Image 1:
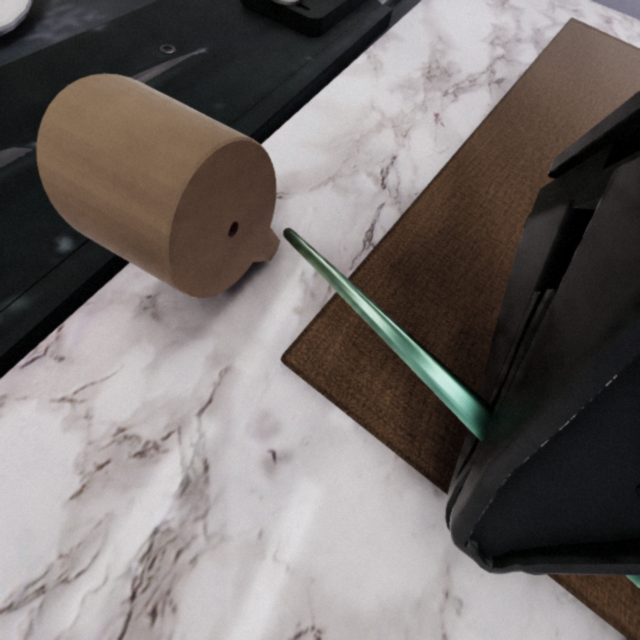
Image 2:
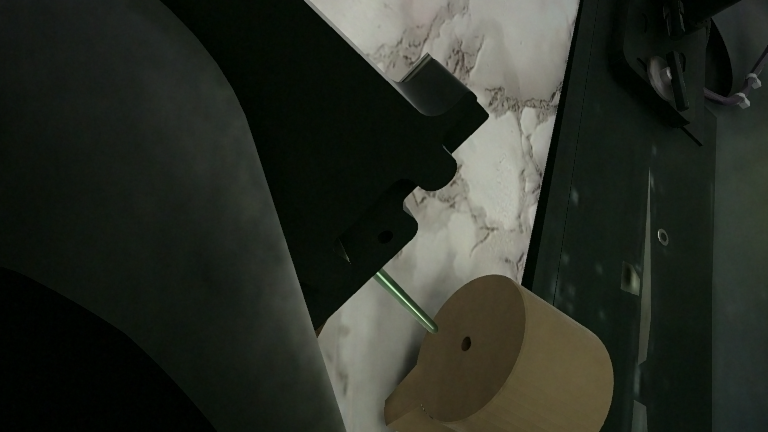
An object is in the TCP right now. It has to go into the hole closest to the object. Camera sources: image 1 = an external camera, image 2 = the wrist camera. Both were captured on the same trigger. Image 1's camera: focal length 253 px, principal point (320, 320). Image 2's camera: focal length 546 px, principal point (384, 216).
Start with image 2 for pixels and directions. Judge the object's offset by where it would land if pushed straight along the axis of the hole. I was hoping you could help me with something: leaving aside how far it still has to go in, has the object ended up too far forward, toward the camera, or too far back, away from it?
forward
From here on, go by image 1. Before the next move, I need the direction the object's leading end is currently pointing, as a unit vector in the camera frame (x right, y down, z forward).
[-0.70, -0.70, 0.13]
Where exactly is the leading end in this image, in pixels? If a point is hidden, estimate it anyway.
(284, 230)
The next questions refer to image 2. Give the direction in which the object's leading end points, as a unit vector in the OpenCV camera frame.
[0.71, 0.68, 0.18]
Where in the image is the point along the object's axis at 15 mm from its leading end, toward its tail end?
(398, 295)
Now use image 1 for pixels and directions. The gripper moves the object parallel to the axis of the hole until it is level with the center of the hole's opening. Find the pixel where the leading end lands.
(237, 204)
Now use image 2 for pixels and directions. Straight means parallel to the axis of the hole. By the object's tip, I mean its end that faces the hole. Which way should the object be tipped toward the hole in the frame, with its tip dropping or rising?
rising
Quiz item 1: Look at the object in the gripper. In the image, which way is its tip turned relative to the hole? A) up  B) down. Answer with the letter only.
B
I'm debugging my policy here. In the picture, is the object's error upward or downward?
Downward
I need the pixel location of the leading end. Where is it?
(437, 331)
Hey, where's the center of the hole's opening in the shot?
(466, 344)
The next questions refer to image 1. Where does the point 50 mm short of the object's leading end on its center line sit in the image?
(425, 363)
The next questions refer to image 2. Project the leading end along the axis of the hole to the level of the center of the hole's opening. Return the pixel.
(477, 354)
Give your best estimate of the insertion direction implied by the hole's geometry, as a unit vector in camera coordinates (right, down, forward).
[0.78, 0.50, 0.36]
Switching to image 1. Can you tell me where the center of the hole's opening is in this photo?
(233, 229)
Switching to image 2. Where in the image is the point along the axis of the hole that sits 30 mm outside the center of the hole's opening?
(385, 298)
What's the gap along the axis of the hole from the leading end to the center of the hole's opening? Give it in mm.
15.2 mm
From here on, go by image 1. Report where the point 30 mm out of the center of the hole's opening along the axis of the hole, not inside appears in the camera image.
(322, 278)
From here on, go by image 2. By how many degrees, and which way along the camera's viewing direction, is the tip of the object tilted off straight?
9.0° toward the camera
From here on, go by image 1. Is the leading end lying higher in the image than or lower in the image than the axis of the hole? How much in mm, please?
higher, 6.6 mm
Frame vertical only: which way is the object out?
Toward the top
